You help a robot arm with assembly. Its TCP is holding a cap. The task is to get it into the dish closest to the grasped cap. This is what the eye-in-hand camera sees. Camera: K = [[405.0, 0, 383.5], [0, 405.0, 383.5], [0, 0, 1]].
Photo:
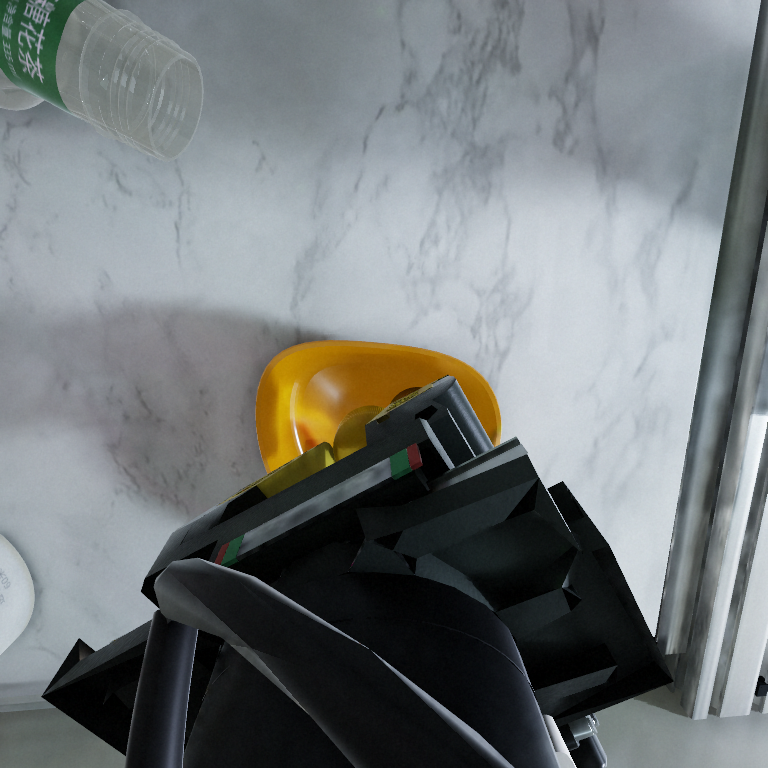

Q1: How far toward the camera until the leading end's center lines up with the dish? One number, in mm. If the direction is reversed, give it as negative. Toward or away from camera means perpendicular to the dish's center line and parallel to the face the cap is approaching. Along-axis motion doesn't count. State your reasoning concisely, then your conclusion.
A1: Leading end at [371, 439], dish at [374, 449]
Gap along the axis ≈ 5.7 mm
Pushed straight in, it lands at [371, 434]
Its miss has a component of 14.6 px toward the camera
Scale that way ≈ 2.12 px/mm
Offset = 14.6 / 2.12 = 6.9 mm
So: -6.9
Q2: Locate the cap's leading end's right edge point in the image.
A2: [407, 438]
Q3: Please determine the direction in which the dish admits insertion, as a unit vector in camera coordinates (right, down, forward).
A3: [-0.05, -0.24, 0.97]
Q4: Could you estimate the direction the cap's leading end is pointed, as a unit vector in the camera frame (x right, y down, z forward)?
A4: [0.04, -0.23, 0.97]
